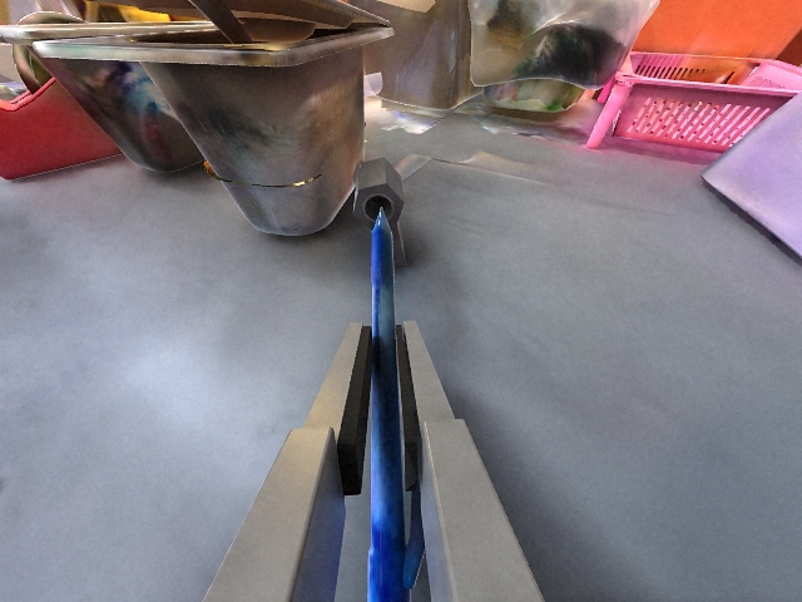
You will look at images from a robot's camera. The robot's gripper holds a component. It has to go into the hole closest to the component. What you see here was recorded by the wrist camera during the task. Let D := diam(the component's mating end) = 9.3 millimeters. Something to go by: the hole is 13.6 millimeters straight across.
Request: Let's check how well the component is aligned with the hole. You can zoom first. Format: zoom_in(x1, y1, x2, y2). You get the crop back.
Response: zoom_in(310, 150, 440, 280)
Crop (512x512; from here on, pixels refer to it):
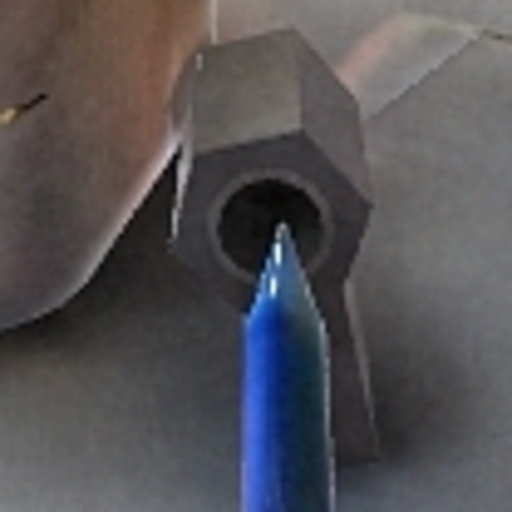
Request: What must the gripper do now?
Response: Tilt the component's tail end 11° nearer to the camera, pivoting on its leading end. Shift the component 2 mm further from the camera. Then guide it straight in.
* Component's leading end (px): (282, 225)
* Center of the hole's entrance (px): (271, 231)
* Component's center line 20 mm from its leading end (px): (286, 343)
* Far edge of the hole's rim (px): (272, 279)
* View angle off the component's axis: 40°
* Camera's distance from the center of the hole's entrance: 13.4 cm
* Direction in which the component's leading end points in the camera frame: [-0.06, -0.87, 0.49]
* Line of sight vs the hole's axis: 29°
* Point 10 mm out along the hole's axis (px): (272, 273)
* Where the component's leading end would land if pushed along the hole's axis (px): (282, 214)
